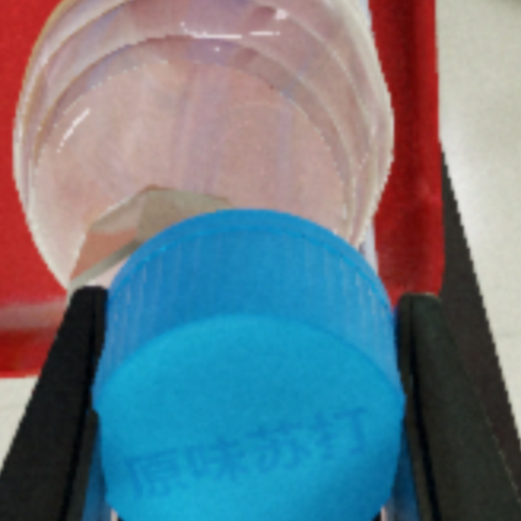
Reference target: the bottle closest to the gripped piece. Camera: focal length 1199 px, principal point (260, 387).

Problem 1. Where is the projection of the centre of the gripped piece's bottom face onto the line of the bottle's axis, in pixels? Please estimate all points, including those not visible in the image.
(149, 402)
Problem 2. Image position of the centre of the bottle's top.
(163, 335)
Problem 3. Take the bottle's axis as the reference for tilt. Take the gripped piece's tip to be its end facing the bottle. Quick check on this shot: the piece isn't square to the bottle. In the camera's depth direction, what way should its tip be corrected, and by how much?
Away from the camera, 2°
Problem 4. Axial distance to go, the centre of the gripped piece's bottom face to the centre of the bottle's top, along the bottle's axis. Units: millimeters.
14.9 mm
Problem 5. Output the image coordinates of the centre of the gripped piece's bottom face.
(246, 342)
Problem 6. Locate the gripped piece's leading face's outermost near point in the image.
(270, 208)
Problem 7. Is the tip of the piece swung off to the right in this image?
No.
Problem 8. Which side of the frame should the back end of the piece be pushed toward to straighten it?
Left
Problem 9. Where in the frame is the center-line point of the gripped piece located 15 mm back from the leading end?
(247, 426)
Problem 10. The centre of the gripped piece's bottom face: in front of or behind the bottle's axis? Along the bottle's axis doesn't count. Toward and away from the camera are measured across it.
in front
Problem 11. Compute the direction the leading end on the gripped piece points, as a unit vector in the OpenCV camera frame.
[-0.02, -0.57, 0.82]
